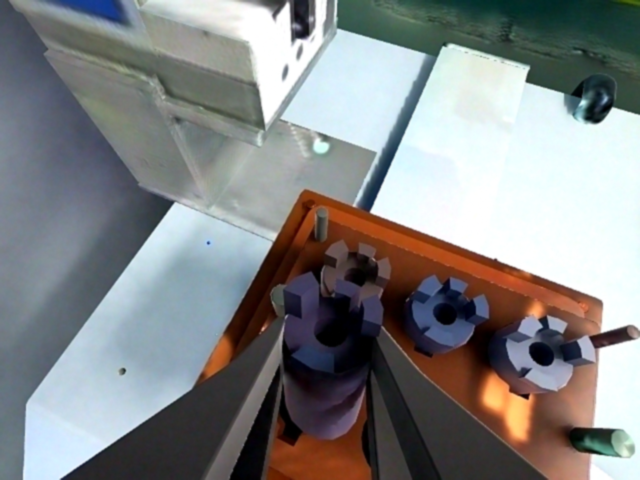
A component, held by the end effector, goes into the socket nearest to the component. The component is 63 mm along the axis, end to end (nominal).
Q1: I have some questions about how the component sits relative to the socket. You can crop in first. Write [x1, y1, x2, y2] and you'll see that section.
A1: [180, 250, 410, 480]
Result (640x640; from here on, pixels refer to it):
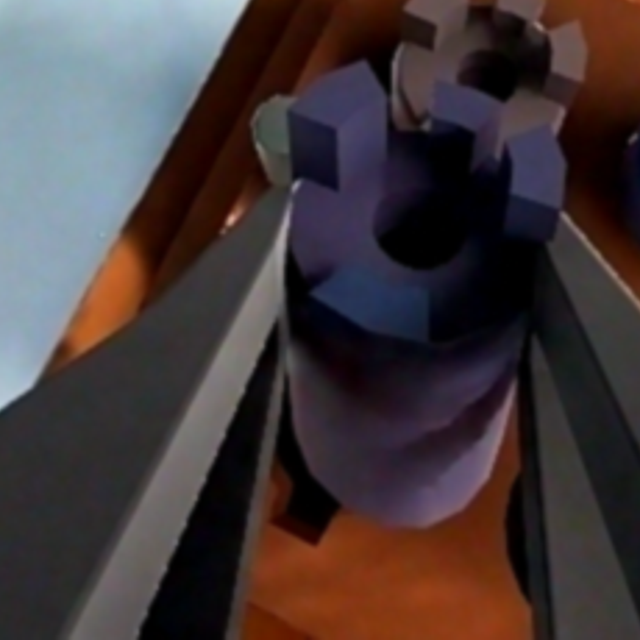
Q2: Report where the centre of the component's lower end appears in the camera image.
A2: x=397, y=420
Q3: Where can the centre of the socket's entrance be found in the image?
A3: x=339, y=420
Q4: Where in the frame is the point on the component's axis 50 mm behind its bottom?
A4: x=411, y=231
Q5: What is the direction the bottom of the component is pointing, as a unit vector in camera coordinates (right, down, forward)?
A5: [-0.02, 0.72, 0.69]
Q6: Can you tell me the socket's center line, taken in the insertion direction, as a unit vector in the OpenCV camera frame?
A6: [-0.02, 0.45, 0.89]
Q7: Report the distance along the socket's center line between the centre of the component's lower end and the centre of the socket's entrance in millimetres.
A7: Hard to tell from nearly end-on: roughly 0 to 16 mm. A look from the side would help.
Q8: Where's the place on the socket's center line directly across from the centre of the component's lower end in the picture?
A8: x=337, y=417
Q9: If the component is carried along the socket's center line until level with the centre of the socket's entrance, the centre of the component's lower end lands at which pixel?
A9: x=396, y=423
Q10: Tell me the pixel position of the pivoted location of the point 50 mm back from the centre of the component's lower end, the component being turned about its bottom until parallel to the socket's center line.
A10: x=409, y=399
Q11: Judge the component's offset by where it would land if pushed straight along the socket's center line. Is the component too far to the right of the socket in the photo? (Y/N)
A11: Y
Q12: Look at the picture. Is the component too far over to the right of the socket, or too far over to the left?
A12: right
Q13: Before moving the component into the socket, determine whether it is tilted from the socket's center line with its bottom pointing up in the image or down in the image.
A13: Down
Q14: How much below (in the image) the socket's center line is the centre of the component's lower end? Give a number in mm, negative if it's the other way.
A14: 0.5
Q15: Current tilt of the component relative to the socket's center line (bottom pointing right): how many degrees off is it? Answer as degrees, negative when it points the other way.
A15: -1
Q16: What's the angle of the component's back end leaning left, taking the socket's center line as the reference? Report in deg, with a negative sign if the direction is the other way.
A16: -1
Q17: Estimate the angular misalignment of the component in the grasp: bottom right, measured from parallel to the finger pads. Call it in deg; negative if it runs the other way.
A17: 0
